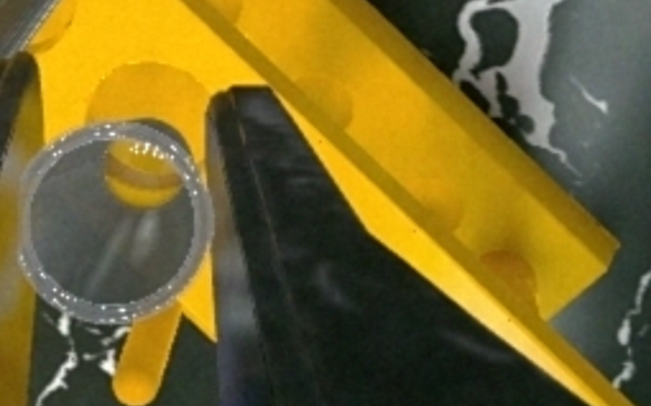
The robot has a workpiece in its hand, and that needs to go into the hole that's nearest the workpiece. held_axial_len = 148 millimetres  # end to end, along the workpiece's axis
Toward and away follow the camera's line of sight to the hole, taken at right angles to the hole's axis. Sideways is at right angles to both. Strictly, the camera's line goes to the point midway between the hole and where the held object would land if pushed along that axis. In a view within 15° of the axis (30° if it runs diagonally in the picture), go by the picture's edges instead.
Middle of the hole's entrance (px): (151,127)
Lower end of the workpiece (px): (146,164)
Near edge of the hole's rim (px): (176,67)
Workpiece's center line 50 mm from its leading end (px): (139,175)
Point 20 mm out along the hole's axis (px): (132,170)
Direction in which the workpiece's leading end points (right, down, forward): [0.00, 0.03, 1.00]
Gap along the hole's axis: 3.5 mm
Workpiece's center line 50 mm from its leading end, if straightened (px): (90,295)
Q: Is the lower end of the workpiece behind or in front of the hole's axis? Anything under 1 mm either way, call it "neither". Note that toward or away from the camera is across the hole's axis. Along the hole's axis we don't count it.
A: Behind
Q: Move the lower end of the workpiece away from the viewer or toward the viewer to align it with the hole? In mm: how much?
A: Toward, 4.9 mm
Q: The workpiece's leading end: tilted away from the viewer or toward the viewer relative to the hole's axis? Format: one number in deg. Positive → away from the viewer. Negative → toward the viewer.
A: 20
